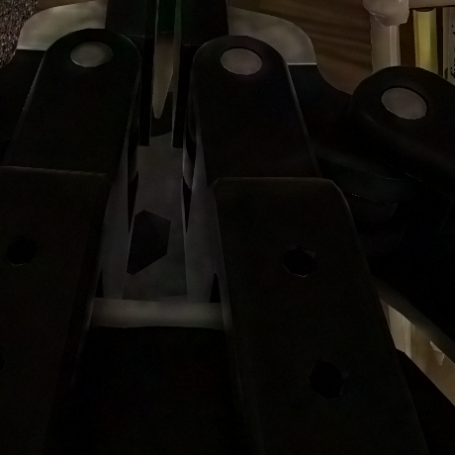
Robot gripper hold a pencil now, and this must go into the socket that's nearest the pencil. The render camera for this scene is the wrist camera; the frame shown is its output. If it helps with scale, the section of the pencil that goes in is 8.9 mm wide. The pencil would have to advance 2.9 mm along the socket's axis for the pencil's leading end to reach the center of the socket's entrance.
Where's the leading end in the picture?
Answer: [157, 116]
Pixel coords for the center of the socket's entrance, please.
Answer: [160, 113]
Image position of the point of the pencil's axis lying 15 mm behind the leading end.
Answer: [160, 60]
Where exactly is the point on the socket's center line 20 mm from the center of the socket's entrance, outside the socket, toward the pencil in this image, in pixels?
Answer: [125, 44]
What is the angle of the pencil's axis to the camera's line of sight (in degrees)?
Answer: 46
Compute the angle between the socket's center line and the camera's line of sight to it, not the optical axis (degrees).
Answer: 51
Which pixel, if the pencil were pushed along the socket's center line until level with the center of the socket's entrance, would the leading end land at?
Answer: [162, 125]
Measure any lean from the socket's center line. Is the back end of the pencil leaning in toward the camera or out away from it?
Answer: toward
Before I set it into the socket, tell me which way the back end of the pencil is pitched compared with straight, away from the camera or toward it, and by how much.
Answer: Toward the camera by 8°
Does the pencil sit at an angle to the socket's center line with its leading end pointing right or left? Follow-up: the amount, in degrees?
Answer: 22° left
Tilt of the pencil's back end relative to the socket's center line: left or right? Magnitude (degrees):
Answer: 22° right
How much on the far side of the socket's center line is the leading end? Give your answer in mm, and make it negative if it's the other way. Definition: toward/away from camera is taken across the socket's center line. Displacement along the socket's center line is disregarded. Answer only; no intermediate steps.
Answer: -3.9
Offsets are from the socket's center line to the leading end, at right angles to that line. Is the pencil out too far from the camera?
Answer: No
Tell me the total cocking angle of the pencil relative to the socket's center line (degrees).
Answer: 23
